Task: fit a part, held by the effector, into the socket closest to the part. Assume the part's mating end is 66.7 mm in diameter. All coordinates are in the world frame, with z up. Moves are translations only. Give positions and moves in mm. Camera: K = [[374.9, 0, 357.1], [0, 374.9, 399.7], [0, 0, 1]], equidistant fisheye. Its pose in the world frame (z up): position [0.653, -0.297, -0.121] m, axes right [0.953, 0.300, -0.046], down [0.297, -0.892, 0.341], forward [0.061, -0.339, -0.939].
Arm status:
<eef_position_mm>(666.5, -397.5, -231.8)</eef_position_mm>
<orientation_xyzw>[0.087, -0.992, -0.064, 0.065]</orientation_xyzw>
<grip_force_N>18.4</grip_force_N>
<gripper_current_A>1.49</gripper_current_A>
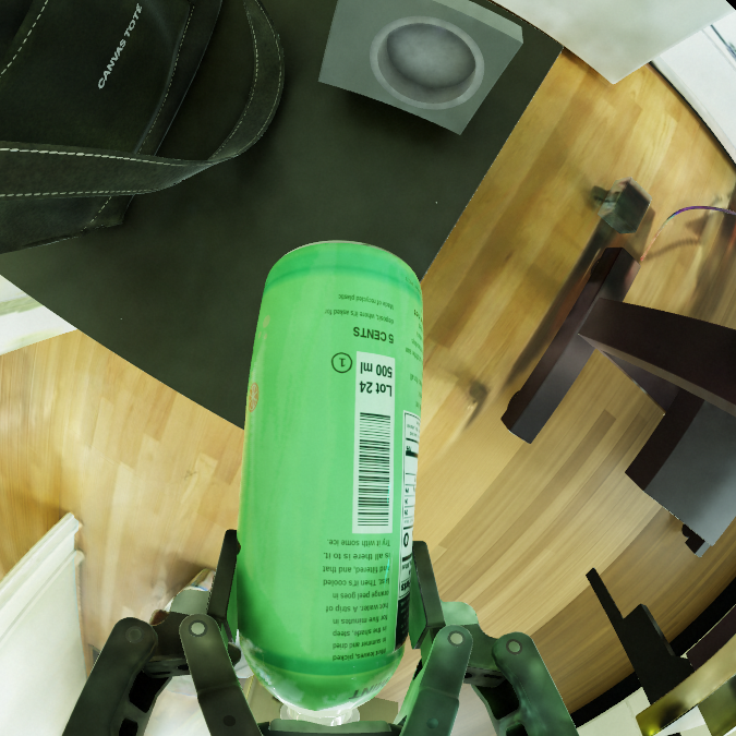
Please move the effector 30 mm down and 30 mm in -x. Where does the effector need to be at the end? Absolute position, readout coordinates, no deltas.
(636.5, -397.5, -261.8)
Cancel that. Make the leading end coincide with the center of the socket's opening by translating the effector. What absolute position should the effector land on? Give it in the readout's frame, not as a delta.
(665.2, -230.9, -319.8)
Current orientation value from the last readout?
[0.087, -0.992, -0.064, 0.065]
